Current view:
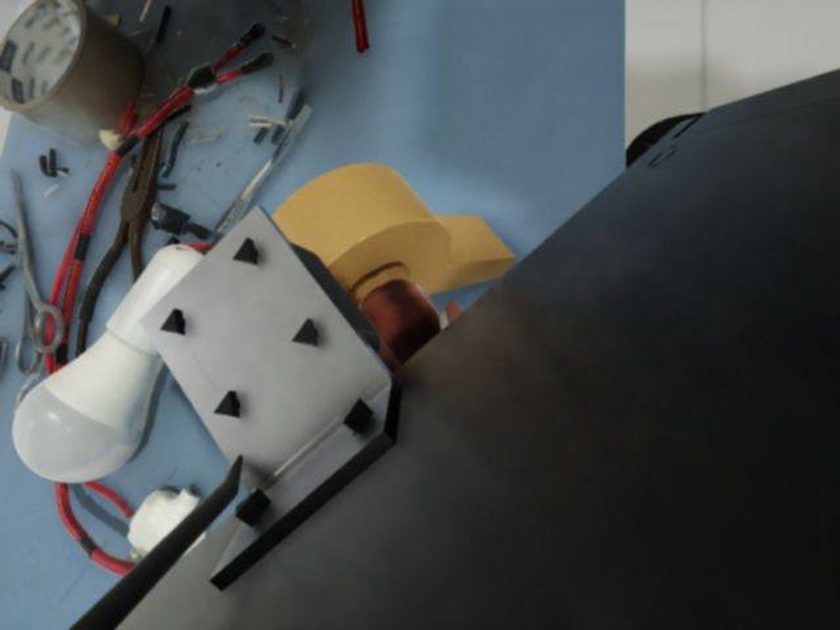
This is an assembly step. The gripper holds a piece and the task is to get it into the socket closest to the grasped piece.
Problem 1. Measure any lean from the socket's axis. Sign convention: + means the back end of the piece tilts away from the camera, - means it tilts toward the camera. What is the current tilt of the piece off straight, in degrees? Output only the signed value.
-4
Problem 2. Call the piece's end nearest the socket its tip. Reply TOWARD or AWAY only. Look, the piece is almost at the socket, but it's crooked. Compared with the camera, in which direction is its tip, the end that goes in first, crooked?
AWAY
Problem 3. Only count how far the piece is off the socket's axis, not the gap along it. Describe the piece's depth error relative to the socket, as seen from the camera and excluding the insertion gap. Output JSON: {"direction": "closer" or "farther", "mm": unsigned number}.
{"direction": "closer", "mm": 5.4}
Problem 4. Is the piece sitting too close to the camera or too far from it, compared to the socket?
Too close
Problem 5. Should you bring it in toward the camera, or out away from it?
Out away from it
